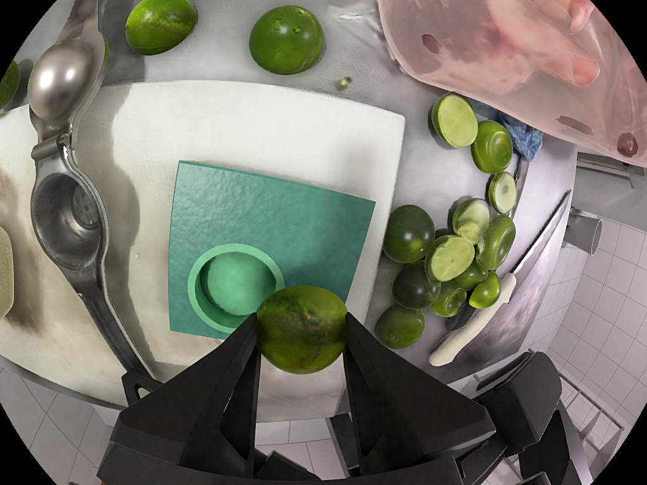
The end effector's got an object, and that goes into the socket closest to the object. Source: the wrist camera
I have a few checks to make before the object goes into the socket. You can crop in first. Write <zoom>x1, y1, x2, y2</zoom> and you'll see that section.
<zoom>150, 120, 470, 440</zoom>
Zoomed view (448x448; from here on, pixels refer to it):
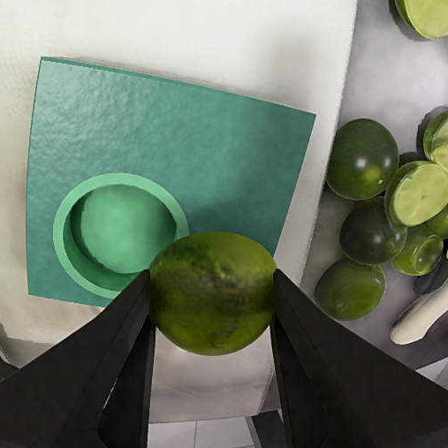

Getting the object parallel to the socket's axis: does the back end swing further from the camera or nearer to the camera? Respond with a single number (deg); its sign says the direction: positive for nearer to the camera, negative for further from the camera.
+6

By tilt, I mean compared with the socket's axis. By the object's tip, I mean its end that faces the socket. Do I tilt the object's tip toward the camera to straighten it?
No.

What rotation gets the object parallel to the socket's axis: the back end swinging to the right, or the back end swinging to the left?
right

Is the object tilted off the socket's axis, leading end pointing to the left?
no

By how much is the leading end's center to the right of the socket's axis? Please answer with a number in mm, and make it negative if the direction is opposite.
+31.3

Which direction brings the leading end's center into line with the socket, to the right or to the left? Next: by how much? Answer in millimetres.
left, 31.3 mm

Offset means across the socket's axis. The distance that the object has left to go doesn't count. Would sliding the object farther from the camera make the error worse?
Yes

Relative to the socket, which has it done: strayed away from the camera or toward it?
away

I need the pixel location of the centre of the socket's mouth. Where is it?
[120, 242]

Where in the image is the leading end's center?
[212, 287]

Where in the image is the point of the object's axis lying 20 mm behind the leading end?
[215, 333]

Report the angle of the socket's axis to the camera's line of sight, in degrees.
30°

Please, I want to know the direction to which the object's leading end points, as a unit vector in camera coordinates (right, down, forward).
[-0.12, -0.40, 0.91]

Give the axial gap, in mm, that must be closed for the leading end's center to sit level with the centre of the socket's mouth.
24.7 mm

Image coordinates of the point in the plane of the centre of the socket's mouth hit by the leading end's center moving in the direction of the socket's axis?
[201, 250]
